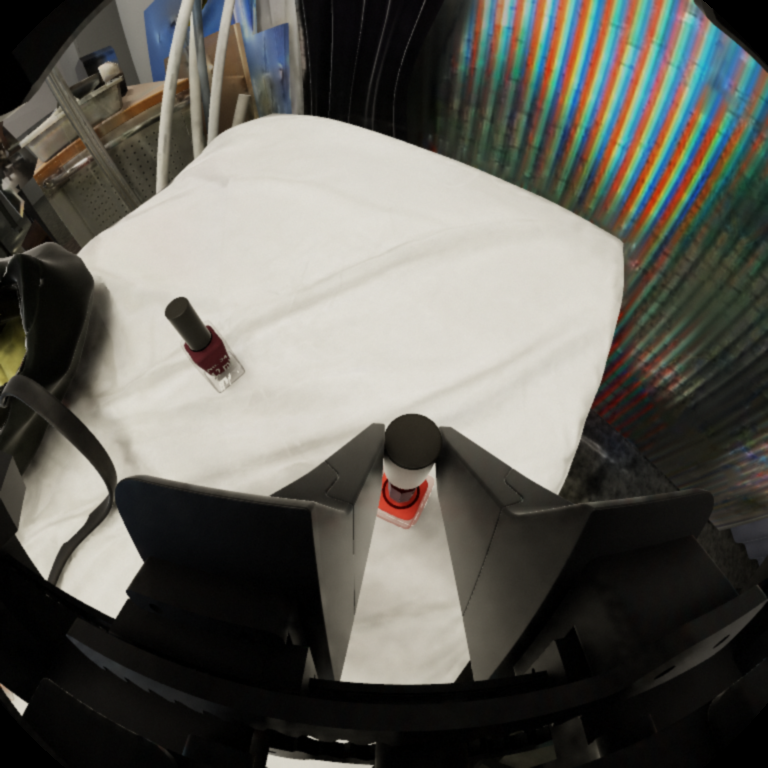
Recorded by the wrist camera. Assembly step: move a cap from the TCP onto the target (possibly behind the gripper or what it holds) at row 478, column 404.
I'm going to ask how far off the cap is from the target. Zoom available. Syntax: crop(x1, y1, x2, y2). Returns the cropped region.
crop(370, 420, 470, 520)
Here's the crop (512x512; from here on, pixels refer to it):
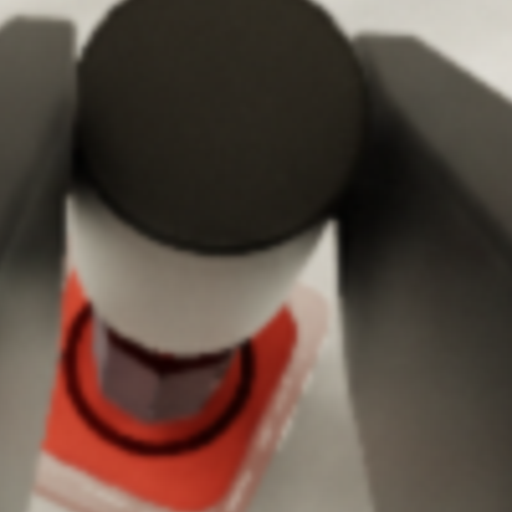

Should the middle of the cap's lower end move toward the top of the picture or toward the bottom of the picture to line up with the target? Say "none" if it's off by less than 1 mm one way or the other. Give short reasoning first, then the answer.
Bottom at [187, 243], target at [176, 297]
Gap along the axis ≈ 8.8 mm
Pushed straight on, it lands at [180, 268]
Its miss has a component of 28.6 px toward the top of the picture
Scale that way ≈ 12.41 px/mm
Offset = 28.6 / 12.41 = 2.3 mm
Answer: down

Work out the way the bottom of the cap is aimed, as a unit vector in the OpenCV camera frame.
[0.01, 0.45, 0.89]

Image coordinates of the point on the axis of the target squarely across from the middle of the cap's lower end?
[182, 273]
